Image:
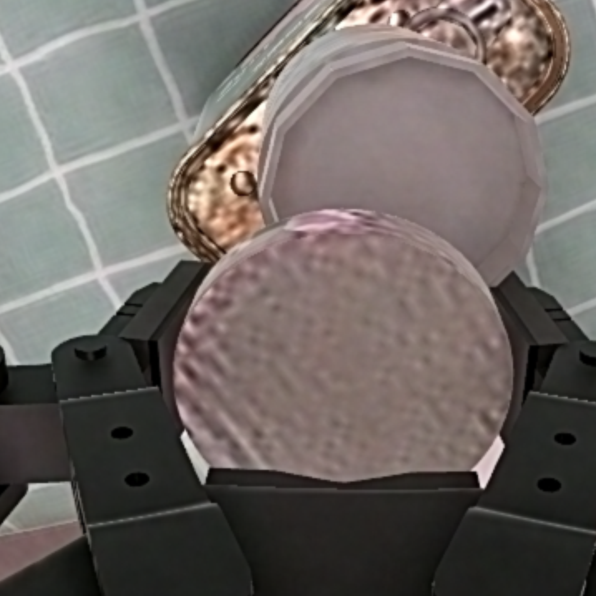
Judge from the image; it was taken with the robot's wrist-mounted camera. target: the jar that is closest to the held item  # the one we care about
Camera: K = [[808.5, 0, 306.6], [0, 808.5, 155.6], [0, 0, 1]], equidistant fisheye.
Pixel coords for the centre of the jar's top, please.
(409, 195)

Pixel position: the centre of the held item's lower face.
(343, 360)

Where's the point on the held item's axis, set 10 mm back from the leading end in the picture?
(342, 390)

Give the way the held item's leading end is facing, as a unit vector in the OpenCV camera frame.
[0.04, -0.25, 0.97]

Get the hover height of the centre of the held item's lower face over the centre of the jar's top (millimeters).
5.2 mm

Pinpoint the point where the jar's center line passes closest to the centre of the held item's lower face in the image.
(415, 205)

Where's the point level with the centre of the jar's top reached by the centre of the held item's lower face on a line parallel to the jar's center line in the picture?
(340, 345)

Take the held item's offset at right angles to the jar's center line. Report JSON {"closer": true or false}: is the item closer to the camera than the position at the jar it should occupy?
{"closer": false}

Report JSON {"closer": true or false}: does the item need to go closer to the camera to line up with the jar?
{"closer": true}

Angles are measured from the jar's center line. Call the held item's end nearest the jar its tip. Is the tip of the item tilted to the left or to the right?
The tip is tilted to the right.

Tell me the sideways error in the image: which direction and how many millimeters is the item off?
Left, 19.5 mm

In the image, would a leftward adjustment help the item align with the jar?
No

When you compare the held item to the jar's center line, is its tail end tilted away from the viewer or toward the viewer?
toward

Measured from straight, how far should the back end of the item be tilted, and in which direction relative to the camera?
2.6°, away from the camera
